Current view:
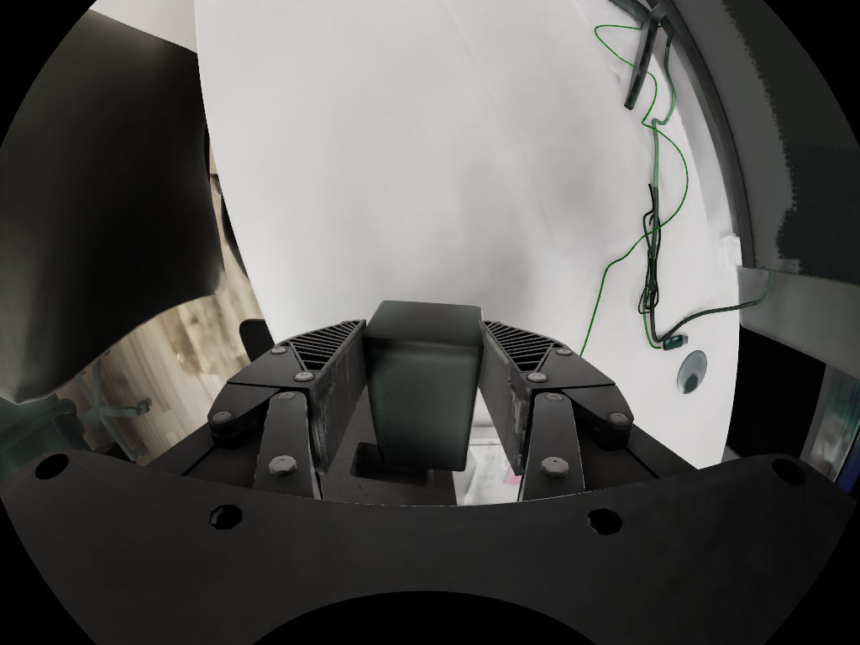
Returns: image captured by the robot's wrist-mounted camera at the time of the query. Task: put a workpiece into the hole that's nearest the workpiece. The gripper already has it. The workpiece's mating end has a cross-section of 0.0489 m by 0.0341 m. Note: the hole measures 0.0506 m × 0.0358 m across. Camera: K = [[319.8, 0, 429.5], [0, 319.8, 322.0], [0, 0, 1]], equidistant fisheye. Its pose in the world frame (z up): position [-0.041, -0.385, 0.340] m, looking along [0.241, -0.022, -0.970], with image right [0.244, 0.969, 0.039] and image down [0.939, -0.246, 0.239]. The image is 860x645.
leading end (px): (426, 446)
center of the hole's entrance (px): (393, 463)
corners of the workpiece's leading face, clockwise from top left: (392, 422), (467, 429), (464, 473), (381, 464)
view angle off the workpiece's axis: 37°
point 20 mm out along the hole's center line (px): (397, 438)
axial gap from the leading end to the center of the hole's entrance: 19.6 mm
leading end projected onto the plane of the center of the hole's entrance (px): (421, 471)
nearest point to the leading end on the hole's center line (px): (397, 439)
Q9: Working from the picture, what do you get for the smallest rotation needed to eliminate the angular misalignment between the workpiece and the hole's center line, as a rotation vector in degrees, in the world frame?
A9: [-7, -16, -10]
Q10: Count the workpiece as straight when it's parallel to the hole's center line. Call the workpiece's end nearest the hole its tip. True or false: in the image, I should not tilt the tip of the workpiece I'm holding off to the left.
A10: False
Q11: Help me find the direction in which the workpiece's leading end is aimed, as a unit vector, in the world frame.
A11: [0.93, -0.23, -0.30]
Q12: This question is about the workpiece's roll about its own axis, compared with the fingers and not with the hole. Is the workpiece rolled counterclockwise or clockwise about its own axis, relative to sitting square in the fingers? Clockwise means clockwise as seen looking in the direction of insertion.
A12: clockwise
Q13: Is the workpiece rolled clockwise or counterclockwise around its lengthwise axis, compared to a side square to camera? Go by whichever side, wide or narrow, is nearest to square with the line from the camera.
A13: clockwise
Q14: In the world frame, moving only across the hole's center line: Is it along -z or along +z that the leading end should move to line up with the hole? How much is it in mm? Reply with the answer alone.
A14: -z, 4.1 mm
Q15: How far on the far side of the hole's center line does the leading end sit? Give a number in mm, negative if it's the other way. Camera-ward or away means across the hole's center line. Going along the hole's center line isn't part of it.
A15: -2.5
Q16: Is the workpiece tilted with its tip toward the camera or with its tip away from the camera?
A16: It's tilted 18° with its tip away from the camera.
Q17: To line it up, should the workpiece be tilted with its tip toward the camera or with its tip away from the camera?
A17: Tilt it 18° with its tip toward the camera.
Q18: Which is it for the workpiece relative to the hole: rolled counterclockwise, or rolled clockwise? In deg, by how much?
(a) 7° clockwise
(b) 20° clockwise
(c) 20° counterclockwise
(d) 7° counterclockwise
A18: a
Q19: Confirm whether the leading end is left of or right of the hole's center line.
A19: right
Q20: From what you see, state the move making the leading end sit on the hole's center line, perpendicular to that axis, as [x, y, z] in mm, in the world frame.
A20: [-7.2, -16.0, -4.1]
